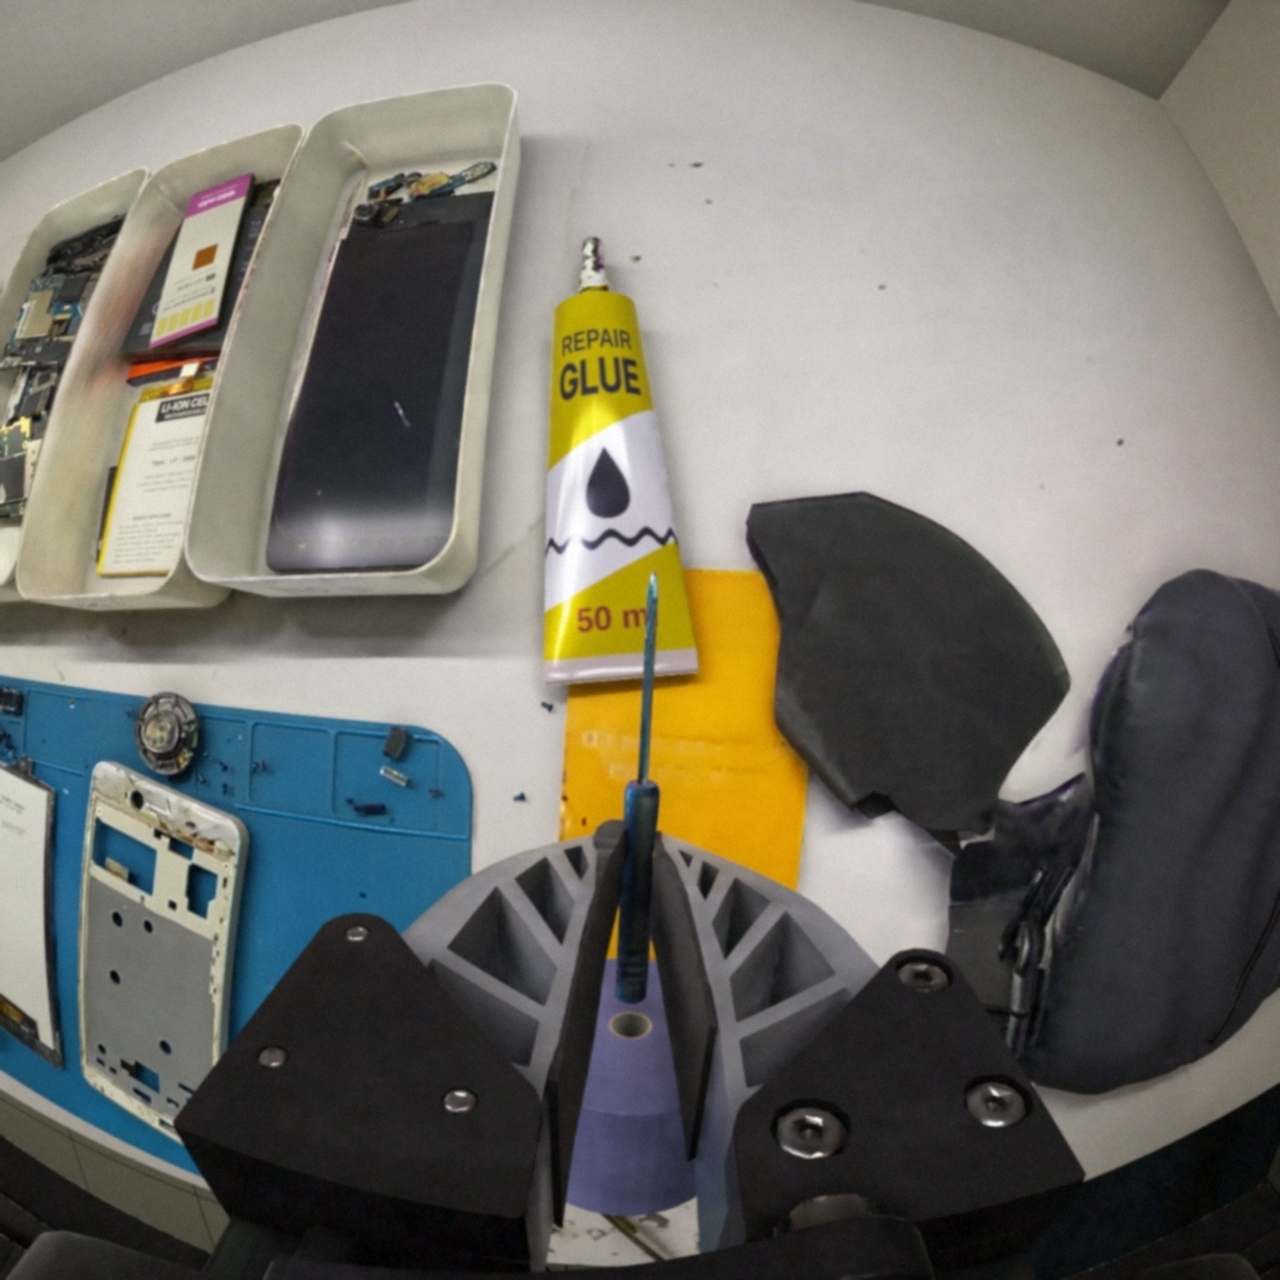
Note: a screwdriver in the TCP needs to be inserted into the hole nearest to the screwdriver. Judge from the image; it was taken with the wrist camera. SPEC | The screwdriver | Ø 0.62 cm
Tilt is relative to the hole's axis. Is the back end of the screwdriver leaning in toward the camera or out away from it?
away
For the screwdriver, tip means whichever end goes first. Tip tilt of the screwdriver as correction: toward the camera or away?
As correction, the tip should be tilted 3° away from the camera.
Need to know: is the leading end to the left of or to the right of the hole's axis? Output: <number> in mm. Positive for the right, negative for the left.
-0.3
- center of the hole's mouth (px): x=630, y=1025
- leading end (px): x=630, y=996
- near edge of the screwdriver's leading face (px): x=630, y=1005
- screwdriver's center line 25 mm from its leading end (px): x=637, y=886
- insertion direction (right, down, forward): [-0.05, 0.99, 0.14]
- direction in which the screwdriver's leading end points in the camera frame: [-0.05, 0.99, 0.09]
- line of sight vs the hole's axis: 48°
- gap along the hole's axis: 7.5 mm
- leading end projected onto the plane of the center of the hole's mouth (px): x=629, y=1024
